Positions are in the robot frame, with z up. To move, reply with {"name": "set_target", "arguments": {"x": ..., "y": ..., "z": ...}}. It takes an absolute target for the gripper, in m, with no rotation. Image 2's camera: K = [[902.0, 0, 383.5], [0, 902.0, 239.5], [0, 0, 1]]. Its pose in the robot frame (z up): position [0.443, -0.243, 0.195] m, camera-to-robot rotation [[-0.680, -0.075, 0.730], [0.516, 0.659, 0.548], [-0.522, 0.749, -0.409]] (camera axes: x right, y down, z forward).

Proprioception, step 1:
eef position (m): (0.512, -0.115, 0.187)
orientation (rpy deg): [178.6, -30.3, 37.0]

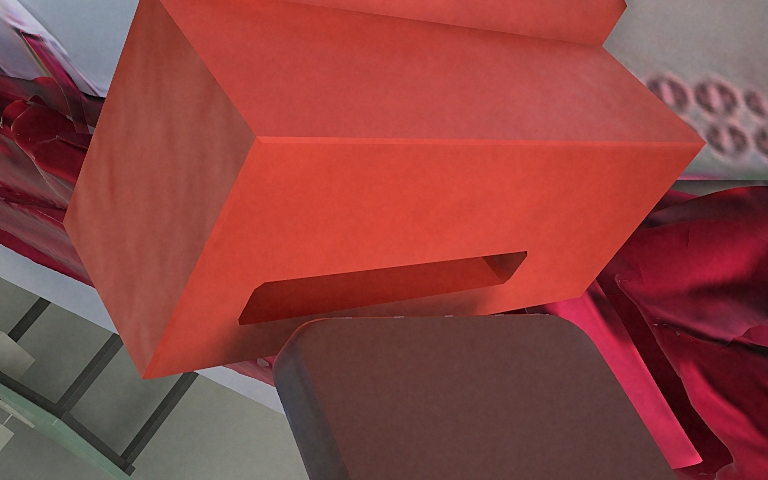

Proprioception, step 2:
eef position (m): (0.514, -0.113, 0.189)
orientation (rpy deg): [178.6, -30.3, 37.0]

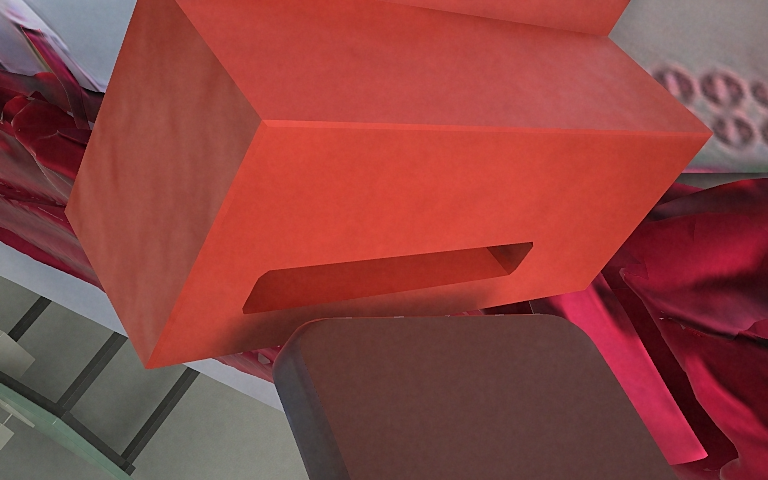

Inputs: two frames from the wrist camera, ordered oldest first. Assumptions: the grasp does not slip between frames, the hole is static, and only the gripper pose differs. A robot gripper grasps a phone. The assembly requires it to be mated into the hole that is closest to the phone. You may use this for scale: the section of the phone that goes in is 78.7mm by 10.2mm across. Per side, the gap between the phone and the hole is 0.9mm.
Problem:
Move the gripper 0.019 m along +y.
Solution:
{"name": "set_target", "arguments": {"x": 0.514, "y": -0.094, "z": 0.189}}
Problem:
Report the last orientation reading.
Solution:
[178.6, -30.3, 37.0]
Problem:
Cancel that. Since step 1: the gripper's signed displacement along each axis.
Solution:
(0.002, 0.002, 0.002)
